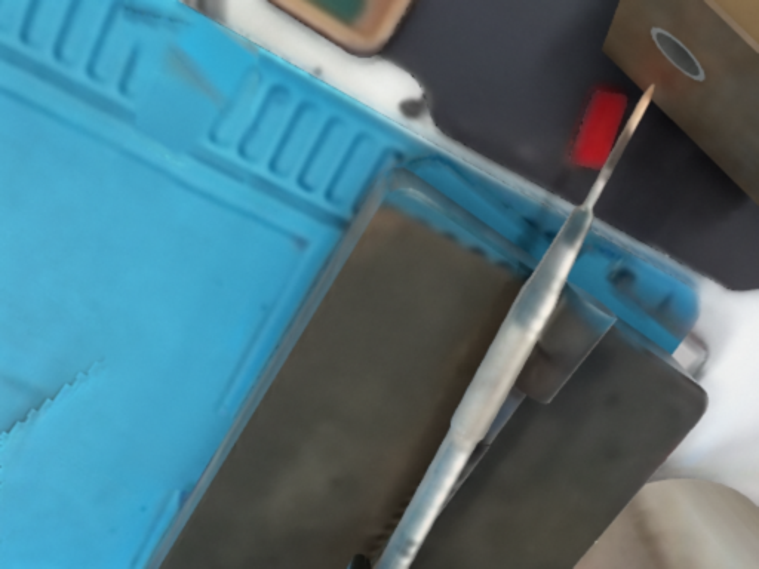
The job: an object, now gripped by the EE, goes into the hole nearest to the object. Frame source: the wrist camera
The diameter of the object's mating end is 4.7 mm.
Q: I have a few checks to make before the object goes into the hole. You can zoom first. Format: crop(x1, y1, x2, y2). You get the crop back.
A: crop(450, 20, 750, 320)
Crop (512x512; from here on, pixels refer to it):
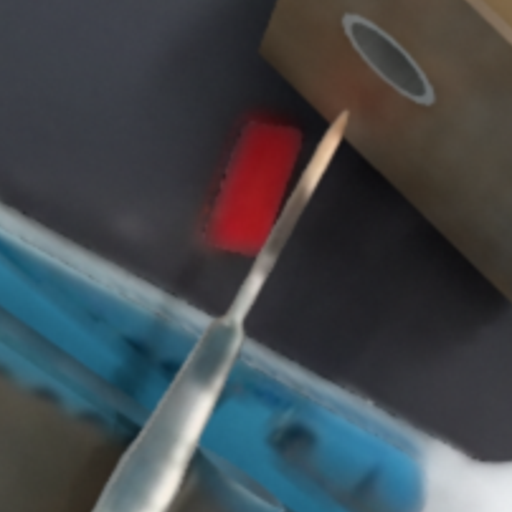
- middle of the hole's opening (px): x=387, y=59
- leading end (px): x=347, y=110
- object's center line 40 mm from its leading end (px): x=159, y=457
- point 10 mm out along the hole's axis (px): x=305, y=137
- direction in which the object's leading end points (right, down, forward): [0.43, -0.88, -0.18]
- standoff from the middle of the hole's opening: 4.0 mm
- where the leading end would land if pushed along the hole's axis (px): x=378, y=81
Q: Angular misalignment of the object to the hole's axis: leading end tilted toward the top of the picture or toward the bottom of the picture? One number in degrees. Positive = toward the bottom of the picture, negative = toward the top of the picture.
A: -19
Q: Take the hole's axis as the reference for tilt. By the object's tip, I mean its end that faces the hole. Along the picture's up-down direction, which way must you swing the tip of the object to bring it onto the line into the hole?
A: Downward
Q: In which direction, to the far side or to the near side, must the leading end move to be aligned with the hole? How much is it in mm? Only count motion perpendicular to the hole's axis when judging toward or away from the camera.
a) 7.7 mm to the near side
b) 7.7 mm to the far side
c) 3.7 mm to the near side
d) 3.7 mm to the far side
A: a
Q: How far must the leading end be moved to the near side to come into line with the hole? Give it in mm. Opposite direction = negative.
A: 7.7
